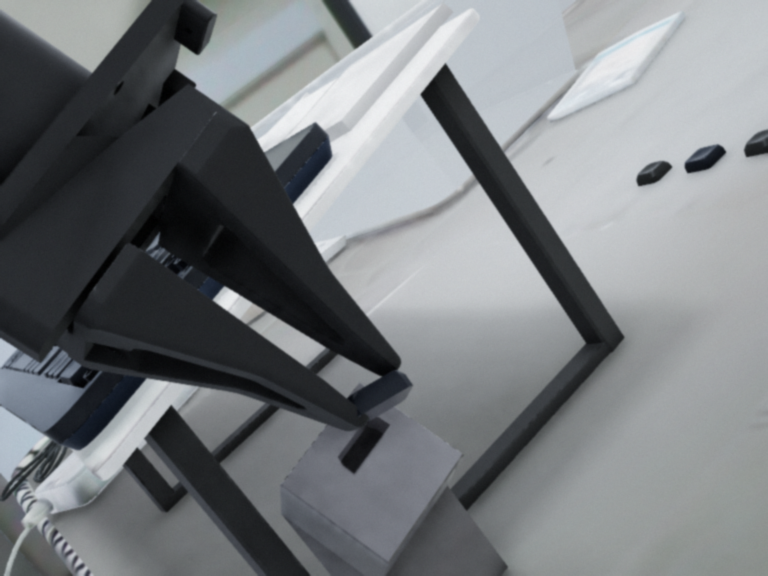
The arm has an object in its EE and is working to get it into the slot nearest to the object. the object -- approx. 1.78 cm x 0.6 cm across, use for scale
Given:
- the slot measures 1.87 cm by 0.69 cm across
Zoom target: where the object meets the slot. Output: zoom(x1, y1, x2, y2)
zoom(300, 380, 450, 530)
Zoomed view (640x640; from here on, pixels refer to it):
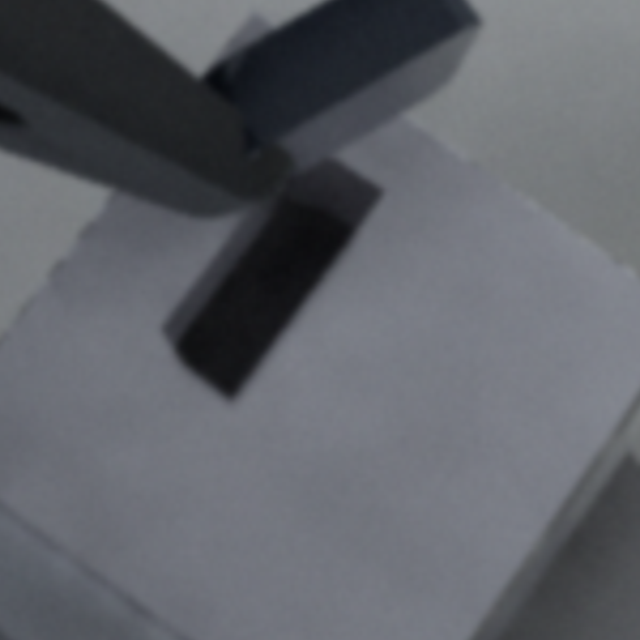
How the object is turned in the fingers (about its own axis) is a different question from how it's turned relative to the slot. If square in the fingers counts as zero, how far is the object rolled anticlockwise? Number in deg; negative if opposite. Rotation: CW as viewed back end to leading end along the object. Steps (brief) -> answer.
Across its leading end, its midline runs from (282, 76) to (331, 155)
Square in the fingers, that would run from (266, 92) to (347, 139)
So it's rolled about 29° clockwise
So: -29
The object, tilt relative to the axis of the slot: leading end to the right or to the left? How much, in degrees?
3° left
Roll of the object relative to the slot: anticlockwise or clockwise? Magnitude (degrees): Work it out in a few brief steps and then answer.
Across its leading end, its midline runs from (282, 76) to (331, 155)
Matched to the slot, that would run from (269, 88) to (344, 143)
So it's rolled about 23° clockwise
So: 23° clockwise
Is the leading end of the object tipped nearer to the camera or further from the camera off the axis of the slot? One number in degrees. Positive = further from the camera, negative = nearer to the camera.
6
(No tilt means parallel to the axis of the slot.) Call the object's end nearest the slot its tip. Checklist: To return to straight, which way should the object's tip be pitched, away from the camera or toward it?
The tip should be pitched 6° toward the camera.
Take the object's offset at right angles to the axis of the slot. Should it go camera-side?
Yes.
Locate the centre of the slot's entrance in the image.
(268, 266)
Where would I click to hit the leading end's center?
(307, 115)
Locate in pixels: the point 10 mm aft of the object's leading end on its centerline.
(322, 79)
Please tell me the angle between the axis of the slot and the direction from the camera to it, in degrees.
18
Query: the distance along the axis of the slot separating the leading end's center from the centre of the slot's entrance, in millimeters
26.9
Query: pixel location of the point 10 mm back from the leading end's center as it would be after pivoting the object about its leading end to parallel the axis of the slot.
(318, 62)
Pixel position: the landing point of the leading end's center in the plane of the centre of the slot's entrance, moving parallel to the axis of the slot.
(278, 243)
